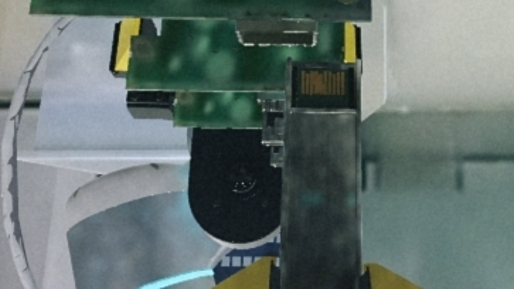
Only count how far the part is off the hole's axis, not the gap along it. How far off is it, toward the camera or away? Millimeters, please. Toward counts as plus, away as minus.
+4.4 mm
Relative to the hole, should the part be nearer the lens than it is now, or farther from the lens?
Farther
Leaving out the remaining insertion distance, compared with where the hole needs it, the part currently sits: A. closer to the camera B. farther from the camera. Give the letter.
A
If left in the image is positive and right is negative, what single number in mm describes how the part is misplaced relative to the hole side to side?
-8.7 mm
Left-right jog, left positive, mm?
8.7 mm
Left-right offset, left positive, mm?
-8.7 mm
